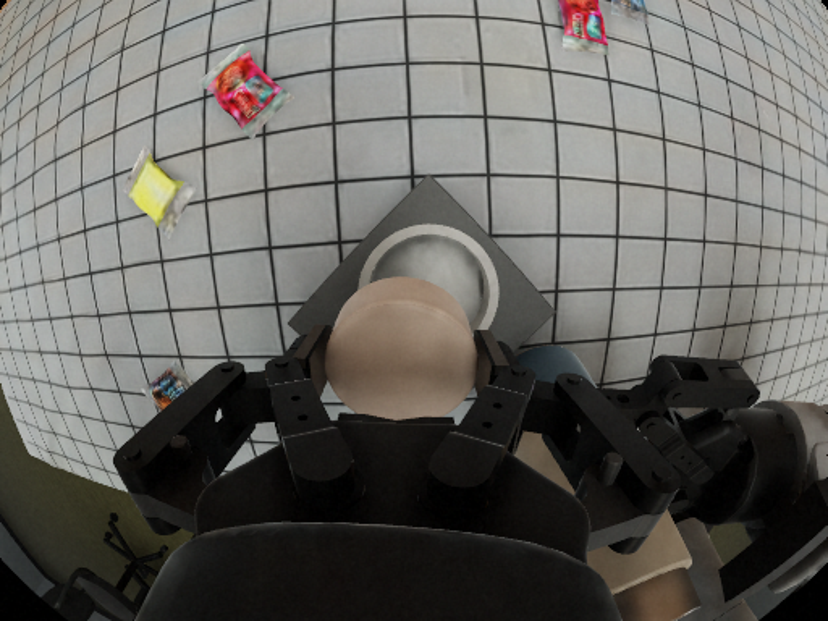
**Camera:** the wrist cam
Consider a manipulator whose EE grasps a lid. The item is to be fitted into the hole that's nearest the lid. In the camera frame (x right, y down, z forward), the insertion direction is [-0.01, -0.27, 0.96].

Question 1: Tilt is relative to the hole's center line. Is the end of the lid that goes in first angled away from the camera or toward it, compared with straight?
toward
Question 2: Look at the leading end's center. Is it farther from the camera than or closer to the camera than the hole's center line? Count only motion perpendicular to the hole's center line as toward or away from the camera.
farther
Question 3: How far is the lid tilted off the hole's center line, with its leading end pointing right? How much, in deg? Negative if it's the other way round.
1
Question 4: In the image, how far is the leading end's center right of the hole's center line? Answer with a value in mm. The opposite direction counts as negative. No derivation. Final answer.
-14.9
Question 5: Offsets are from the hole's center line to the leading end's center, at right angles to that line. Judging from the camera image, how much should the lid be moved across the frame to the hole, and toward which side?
14.9 mm toward the right
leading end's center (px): (402, 340)
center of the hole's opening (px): (429, 296)
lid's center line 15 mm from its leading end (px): (401, 358)
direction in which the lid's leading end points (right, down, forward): [0.00, -0.45, 0.89]
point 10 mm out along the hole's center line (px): (430, 300)
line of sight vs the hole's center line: 14°
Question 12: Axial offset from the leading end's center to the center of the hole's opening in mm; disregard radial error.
Hard to tell from nearly end-on: roughly 14 to 34 mm. A look from the side would settle it.
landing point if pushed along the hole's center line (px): (403, 320)
